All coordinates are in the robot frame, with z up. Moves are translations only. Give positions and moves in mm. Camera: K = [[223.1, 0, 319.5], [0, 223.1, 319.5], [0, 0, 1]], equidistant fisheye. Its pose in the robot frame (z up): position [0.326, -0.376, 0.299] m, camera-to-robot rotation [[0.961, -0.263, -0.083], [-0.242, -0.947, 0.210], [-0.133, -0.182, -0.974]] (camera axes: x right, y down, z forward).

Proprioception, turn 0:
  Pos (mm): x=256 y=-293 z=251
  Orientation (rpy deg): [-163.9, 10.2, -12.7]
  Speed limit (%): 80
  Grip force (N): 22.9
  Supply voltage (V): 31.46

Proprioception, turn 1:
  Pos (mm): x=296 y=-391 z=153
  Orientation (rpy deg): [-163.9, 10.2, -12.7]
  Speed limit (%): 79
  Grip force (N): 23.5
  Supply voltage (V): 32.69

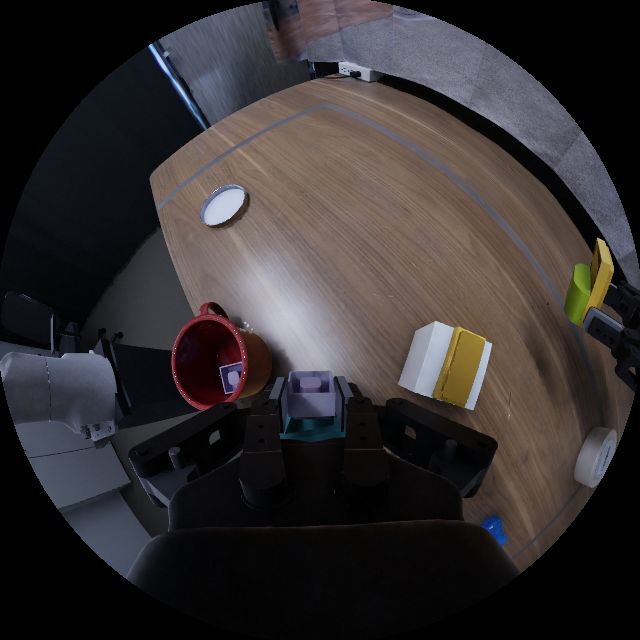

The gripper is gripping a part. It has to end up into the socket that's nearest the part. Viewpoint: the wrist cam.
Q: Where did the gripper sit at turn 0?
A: x=256 y=-293 z=251

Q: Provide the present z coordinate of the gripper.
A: 153

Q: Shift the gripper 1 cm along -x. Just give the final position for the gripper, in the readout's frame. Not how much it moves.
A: x=286 y=-391 z=153
